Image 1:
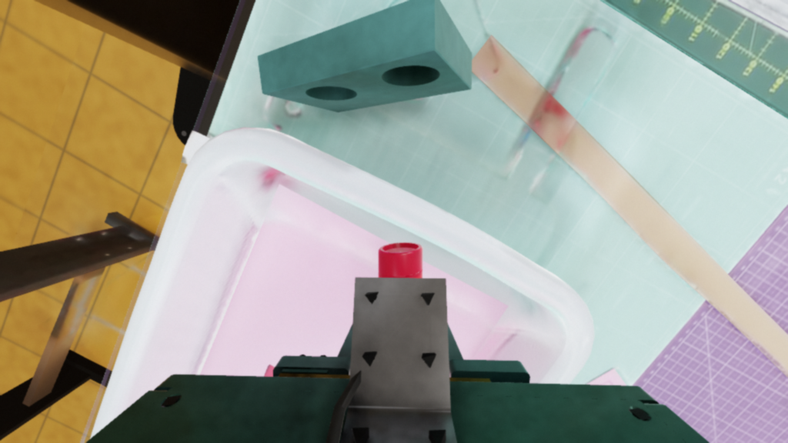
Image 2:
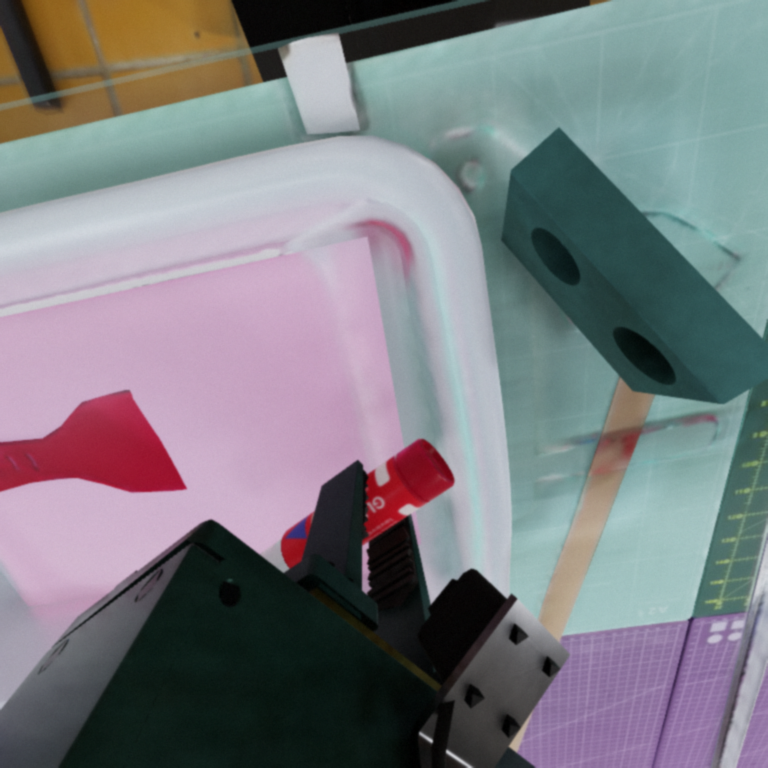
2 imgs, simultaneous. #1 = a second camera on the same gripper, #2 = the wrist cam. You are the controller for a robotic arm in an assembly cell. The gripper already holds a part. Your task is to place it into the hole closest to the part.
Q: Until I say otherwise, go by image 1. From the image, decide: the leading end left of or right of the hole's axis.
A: left
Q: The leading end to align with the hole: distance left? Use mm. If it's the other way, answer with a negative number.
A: -8.9
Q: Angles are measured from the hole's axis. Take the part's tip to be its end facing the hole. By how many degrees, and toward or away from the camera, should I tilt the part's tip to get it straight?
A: 3.6 degrees, toward the camera.
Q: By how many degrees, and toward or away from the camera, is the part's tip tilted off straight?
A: 3.6 degrees, away from the camera.
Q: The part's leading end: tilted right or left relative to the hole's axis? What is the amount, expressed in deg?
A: 0.3° left
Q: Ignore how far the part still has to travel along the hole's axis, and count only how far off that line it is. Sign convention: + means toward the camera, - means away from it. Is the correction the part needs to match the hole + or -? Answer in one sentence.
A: The correction is +.
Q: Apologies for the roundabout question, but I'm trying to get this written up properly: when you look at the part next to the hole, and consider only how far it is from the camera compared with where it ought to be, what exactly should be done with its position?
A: Move it closer to the camera
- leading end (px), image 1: [400, 247]
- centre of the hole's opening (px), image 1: [410, 76]
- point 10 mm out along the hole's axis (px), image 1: [411, 97]
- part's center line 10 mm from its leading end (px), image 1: [401, 262]
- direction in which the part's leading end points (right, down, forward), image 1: [-0.05, -0.99, -0.14]
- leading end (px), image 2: [437, 460]
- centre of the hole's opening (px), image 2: [642, 355]
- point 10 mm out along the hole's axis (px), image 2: [618, 371]
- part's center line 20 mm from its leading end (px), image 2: [405, 484]
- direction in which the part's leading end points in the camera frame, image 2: [0.75, -0.63, -0.19]
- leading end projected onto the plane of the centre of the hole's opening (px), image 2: [619, 334]
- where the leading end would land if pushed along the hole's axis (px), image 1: [394, 82]
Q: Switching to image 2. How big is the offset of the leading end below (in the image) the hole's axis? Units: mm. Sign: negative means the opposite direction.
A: -11.8
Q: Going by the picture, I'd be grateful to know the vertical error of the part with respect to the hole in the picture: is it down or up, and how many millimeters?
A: Up, 11.8 mm
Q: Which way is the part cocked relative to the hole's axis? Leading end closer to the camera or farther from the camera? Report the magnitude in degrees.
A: 2.8° farther
